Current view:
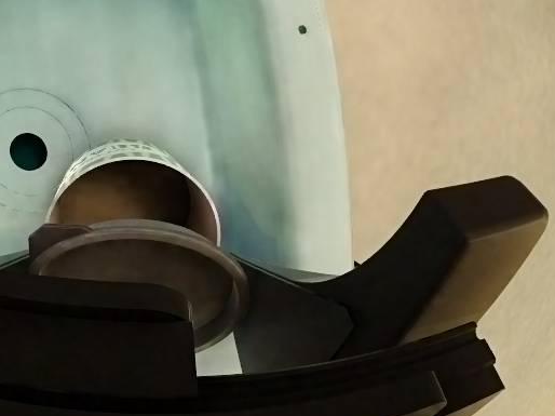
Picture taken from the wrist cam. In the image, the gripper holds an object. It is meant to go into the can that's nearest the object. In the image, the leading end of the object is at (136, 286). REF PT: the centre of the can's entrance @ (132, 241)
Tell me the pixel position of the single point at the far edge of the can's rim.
(146, 313)

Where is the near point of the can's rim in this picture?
(118, 160)

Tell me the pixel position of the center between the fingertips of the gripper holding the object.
(135, 261)

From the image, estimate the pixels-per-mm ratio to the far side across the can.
2.6

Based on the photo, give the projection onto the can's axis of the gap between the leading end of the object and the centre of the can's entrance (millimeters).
20.9

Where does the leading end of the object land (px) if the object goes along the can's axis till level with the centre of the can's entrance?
(132, 261)

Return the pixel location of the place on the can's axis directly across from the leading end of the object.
(137, 264)

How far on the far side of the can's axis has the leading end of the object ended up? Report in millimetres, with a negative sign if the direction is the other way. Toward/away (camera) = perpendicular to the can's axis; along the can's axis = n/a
7.4

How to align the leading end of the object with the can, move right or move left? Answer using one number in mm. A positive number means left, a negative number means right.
-1.5

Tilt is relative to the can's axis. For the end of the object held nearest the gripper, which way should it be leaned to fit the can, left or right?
right

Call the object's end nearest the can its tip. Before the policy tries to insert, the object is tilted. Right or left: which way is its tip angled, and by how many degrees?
Right, 10 degrees

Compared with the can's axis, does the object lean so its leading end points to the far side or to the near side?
near side

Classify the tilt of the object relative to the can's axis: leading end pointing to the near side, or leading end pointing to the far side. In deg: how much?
23° to the near side
